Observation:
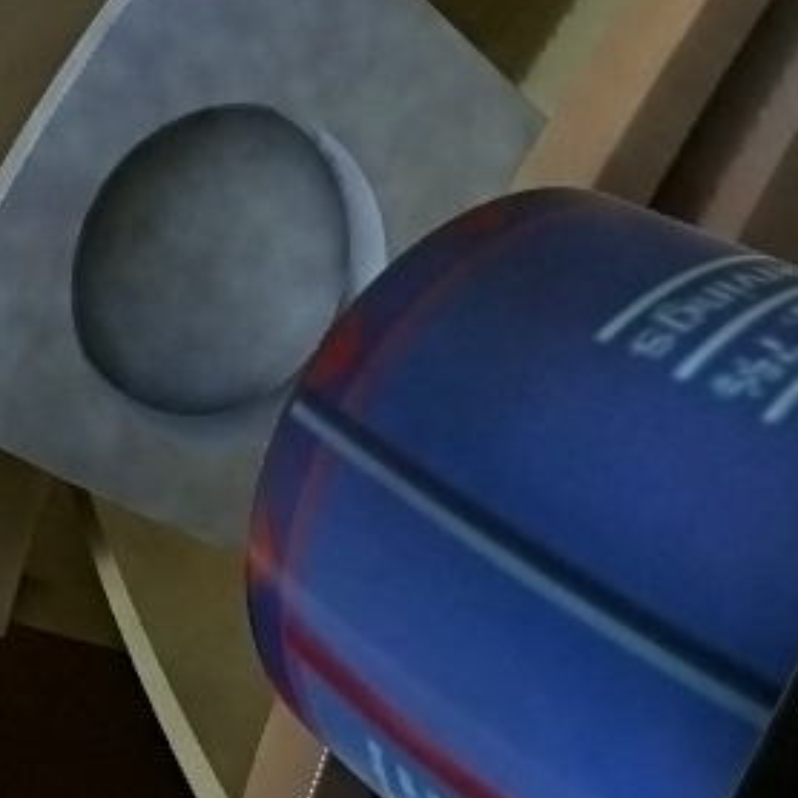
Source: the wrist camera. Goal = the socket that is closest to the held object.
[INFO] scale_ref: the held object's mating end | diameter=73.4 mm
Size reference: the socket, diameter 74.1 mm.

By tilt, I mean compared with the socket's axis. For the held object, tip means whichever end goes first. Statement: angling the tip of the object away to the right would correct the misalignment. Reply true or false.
true

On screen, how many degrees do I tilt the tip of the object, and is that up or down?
11°, down
